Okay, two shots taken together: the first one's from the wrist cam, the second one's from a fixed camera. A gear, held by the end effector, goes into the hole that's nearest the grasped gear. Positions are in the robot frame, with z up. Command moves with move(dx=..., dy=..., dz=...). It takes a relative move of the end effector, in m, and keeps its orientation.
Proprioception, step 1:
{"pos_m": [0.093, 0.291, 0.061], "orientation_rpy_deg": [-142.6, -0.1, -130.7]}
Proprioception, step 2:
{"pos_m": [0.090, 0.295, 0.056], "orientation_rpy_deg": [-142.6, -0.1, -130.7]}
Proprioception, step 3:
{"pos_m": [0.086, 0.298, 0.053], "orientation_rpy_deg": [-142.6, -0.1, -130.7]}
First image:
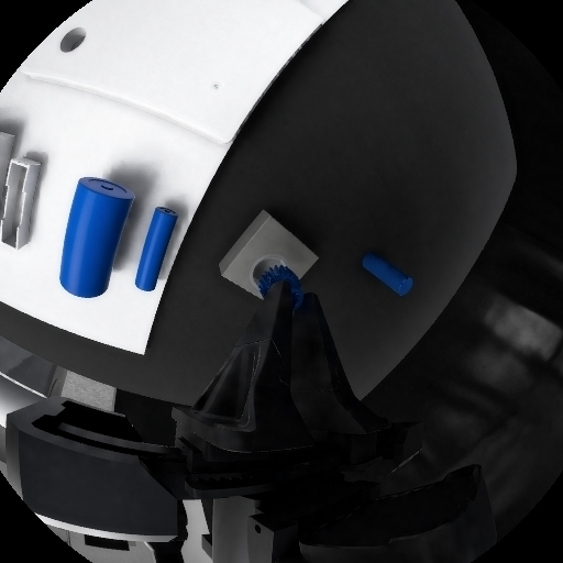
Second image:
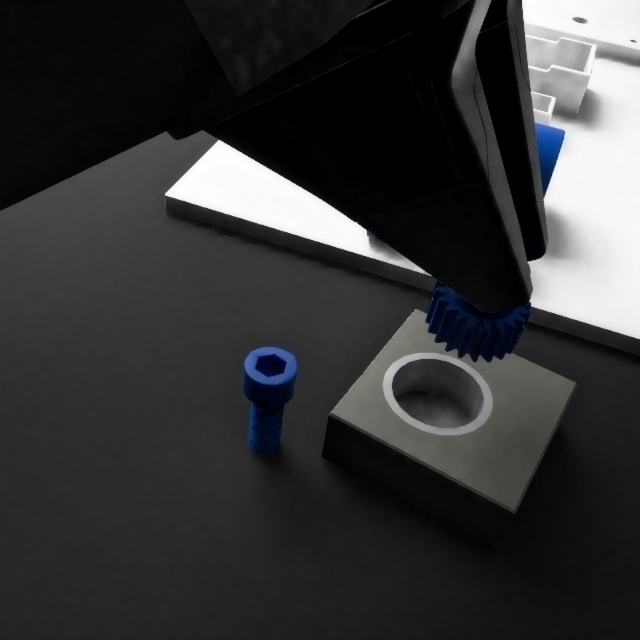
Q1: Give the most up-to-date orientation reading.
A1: [-142.6, -0.1, -130.7]

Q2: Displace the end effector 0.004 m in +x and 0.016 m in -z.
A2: move(dx=0.004, dy=0.000, dz=-0.016)

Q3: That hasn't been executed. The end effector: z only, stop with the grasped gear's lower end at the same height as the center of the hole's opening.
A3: move(dx=0.000, dy=0.000, dz=-0.019)
